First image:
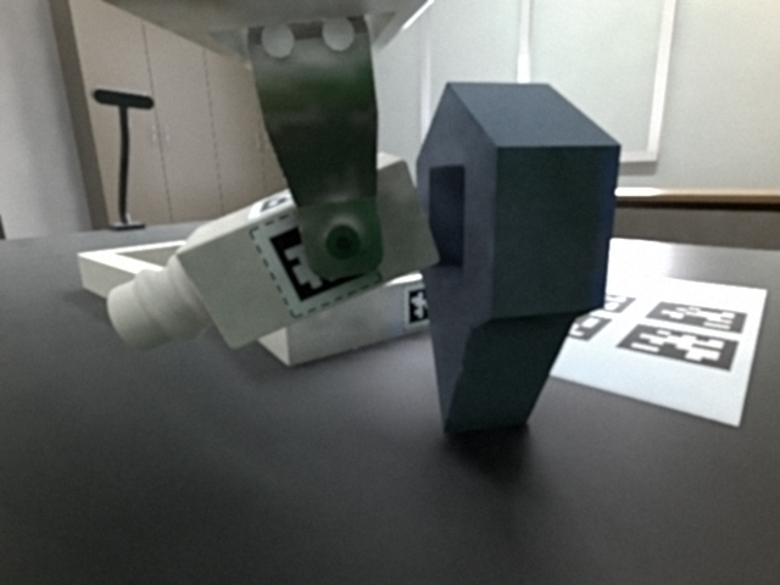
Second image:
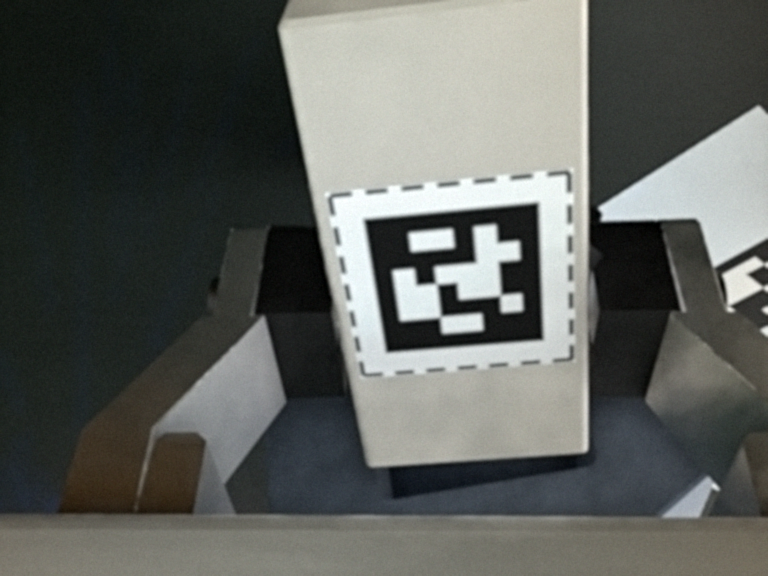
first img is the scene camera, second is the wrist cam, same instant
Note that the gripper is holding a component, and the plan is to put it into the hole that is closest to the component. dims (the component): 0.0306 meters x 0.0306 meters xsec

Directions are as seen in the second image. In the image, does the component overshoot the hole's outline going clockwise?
Yes.

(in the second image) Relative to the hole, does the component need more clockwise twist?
No.

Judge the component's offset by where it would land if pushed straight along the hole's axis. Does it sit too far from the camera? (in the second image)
No.

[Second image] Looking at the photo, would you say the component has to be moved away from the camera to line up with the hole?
Yes

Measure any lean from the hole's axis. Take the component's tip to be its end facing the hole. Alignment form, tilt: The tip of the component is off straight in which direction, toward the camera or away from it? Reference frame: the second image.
The tip is off straight by 20.3° toward the camera.
